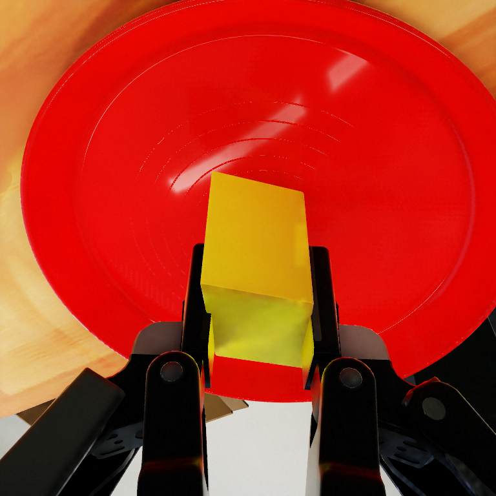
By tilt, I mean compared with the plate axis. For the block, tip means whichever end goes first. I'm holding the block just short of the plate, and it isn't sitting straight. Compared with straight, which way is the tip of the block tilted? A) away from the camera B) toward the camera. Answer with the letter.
B
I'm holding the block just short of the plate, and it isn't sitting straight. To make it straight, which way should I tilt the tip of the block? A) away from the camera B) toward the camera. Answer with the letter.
A
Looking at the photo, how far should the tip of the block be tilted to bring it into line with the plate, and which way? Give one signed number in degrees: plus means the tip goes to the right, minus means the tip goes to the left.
5°
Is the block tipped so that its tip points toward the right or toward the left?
Its tip points toward the left.
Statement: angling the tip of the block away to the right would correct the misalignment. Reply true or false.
true
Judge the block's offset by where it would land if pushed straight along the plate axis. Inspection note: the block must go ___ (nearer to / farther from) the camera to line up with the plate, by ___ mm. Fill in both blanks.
Farther from, 25 mm
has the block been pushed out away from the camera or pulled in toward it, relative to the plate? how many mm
pulled in toward the camera, 25 mm
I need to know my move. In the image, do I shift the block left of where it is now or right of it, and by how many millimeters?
Right of it, 3 mm
